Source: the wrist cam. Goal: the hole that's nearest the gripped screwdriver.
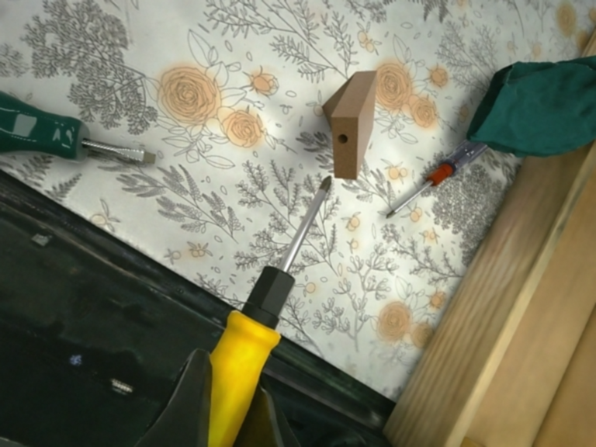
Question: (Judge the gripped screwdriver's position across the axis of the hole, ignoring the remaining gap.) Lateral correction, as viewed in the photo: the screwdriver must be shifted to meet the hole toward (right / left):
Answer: Left

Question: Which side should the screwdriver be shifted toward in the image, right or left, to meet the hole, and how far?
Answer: Left, 1.5 mm

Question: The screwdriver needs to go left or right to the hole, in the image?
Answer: Left

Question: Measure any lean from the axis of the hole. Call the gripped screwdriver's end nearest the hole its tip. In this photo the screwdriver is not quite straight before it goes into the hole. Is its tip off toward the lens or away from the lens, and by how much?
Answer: Toward the lens, 16°

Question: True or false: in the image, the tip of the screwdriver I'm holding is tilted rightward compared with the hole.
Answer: True

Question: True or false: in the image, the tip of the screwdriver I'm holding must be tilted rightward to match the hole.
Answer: False
